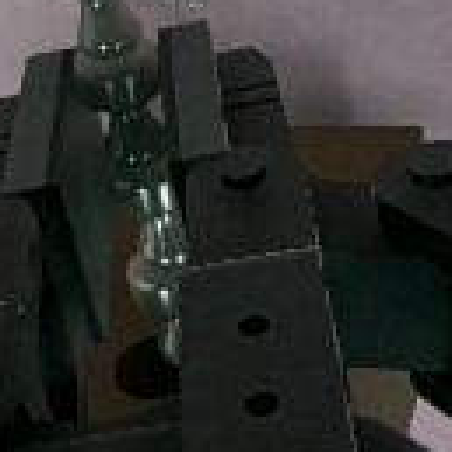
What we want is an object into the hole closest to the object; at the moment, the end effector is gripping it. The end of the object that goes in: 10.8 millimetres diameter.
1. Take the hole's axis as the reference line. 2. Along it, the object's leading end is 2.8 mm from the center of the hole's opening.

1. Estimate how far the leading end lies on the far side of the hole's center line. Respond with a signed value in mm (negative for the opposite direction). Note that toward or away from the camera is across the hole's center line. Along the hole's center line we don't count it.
-2.4
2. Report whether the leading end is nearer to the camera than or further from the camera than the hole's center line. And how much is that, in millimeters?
Nearer, 2.4 mm
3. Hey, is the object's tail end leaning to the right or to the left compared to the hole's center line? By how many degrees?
0°
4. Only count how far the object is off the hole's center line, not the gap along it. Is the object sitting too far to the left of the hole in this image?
No
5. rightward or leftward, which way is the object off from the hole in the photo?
rightward
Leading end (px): (192, 351)
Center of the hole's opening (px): (159, 365)
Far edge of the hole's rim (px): (151, 335)
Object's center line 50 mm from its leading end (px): (109, 46)
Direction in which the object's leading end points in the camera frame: [0.26, 0.89, 0.37]
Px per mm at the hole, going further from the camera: 4.5
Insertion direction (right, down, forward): [0.26, 0.89, 0.38]
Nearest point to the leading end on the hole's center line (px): (154, 350)
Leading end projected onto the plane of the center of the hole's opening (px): (196, 366)
